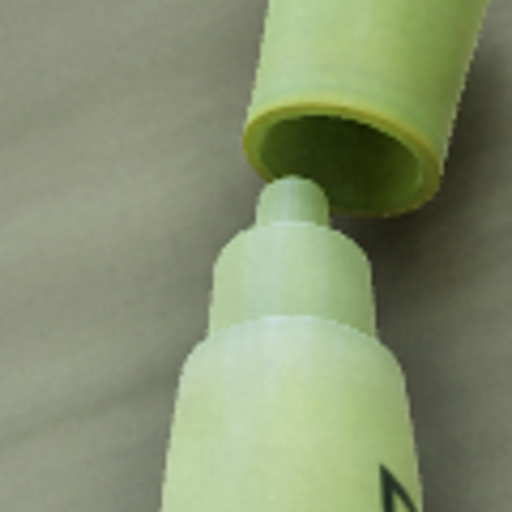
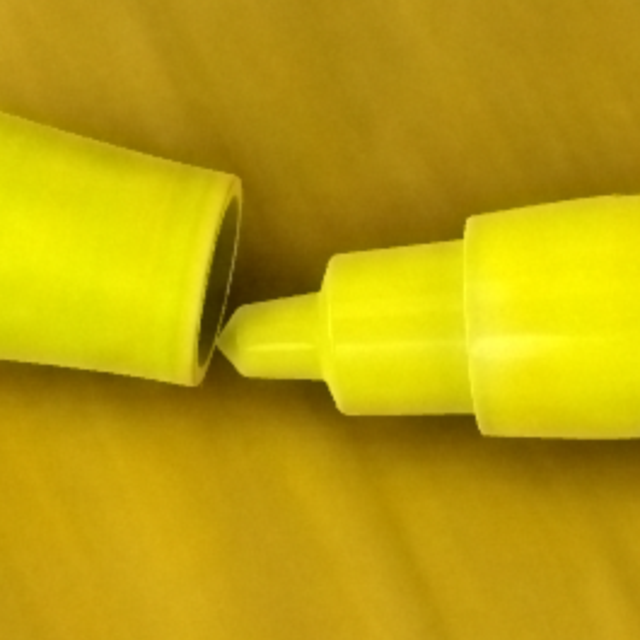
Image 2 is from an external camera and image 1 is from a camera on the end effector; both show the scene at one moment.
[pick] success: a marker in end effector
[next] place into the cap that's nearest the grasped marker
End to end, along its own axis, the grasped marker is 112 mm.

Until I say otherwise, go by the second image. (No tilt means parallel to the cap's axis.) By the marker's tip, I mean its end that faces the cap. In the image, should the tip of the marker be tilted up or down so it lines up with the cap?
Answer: up
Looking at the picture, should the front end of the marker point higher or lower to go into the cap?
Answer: higher
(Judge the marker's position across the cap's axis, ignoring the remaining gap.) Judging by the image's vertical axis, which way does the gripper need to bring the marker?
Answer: Up
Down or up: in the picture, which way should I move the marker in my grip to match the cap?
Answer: up
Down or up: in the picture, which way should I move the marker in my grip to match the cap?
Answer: up
